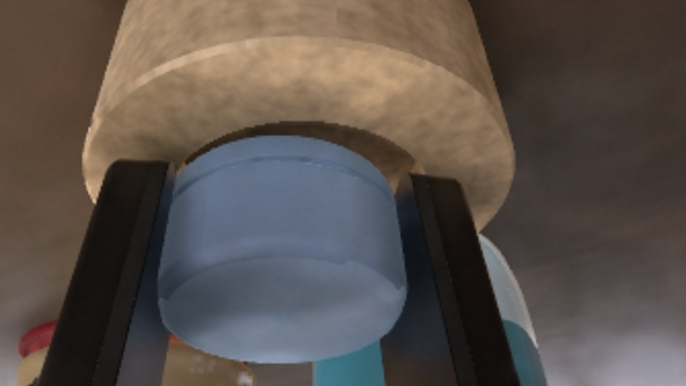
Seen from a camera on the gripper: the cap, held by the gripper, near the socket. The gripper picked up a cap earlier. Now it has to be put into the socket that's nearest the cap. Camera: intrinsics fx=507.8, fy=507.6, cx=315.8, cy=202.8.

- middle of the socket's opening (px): (301, 207)
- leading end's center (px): (283, 214)
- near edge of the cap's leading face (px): (281, 132)
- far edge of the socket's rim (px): (299, 264)
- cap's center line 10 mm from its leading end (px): (282, 277)
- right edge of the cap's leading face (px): (393, 214)
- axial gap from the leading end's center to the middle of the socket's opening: 2.2 mm
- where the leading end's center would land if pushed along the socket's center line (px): (283, 201)

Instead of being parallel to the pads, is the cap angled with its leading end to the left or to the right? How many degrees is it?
left, 0.7 degrees

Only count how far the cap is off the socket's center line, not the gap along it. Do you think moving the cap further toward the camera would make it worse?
Yes

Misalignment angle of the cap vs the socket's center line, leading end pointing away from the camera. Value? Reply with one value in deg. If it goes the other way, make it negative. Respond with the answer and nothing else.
5.6

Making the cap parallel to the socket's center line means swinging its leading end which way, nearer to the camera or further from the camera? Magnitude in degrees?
nearer, 5.6 degrees
